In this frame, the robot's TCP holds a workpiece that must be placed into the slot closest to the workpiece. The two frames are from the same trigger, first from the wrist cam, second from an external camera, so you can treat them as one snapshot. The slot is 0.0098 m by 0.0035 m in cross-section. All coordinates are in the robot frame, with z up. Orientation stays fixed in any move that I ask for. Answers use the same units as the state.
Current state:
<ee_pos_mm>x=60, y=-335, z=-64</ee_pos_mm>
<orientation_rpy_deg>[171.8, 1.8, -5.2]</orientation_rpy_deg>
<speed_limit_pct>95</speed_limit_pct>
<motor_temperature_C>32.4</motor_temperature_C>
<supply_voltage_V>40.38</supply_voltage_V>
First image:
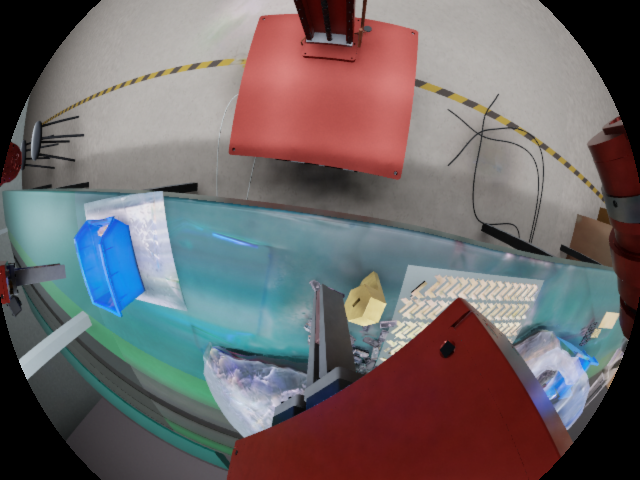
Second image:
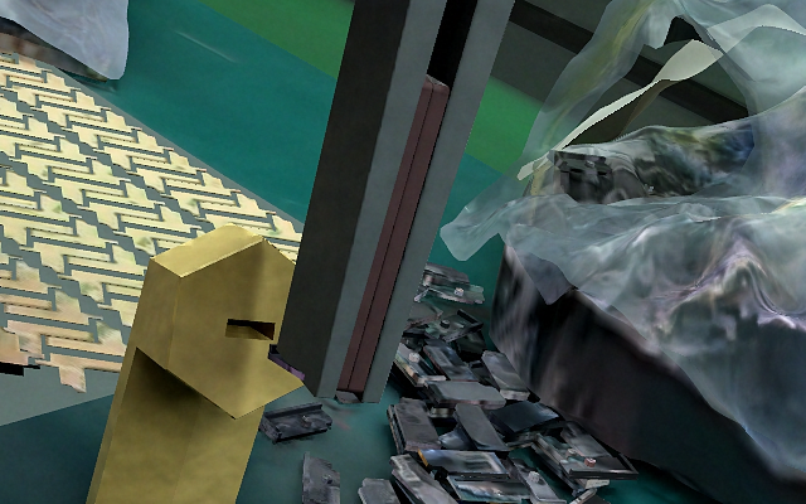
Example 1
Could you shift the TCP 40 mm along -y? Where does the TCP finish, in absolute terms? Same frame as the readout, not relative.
x=60, y=-375, z=-64

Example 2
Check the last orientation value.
[171.8, 1.8, -5.2]
